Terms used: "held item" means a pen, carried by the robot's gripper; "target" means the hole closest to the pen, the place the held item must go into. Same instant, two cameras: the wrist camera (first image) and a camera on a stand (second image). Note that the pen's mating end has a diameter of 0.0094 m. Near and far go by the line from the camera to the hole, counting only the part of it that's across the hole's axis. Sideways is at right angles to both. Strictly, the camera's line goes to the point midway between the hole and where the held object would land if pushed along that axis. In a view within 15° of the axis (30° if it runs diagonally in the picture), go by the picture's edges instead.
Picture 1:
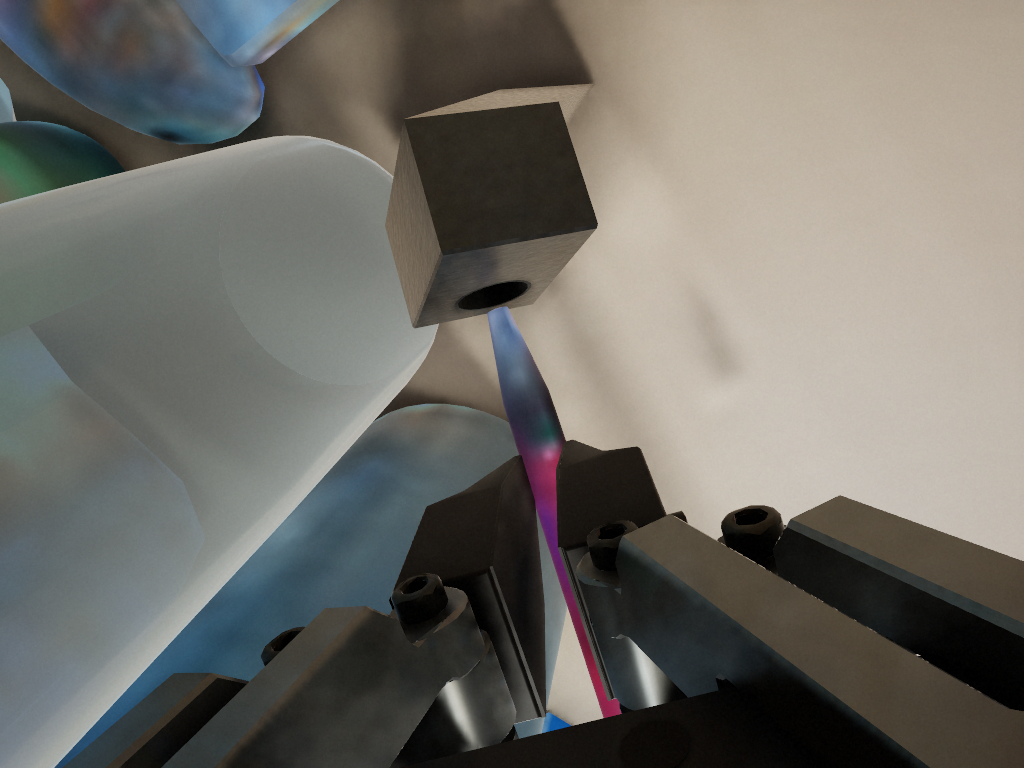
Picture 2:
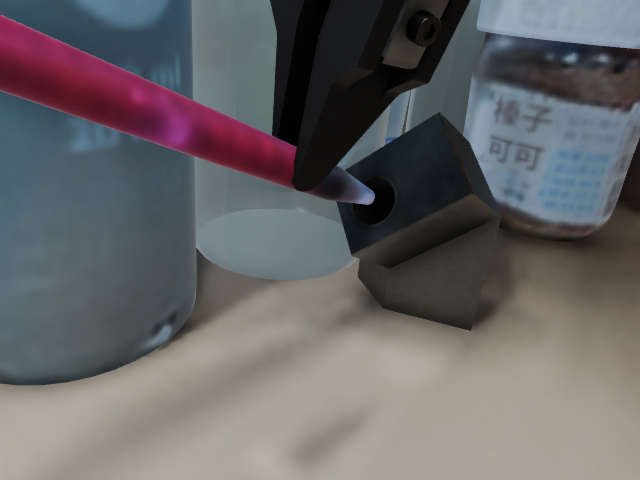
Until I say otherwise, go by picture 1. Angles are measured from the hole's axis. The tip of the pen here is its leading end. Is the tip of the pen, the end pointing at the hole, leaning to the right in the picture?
No
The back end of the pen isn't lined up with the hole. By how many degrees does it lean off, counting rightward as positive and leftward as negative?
+2°
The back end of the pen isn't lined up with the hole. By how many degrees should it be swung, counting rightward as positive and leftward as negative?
-2°
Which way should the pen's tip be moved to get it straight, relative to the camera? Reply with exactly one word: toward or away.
away
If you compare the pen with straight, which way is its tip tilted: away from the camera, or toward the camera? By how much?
Toward the camera, 3 degrees
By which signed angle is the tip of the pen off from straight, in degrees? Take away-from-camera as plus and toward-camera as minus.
-3°
